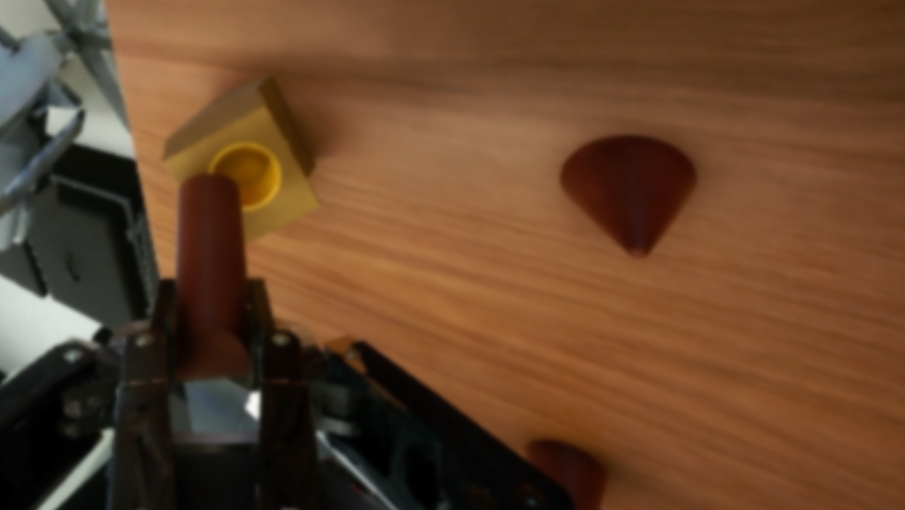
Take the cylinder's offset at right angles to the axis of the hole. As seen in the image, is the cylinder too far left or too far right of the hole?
Too far left

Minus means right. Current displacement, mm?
16.1 mm

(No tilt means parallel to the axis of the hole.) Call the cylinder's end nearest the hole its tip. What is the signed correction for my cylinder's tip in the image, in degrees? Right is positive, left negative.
-4.1°

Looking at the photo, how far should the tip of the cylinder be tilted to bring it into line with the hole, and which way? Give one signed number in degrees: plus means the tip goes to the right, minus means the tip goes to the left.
-4.1°

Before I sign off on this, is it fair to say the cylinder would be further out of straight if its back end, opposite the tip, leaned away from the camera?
Yes
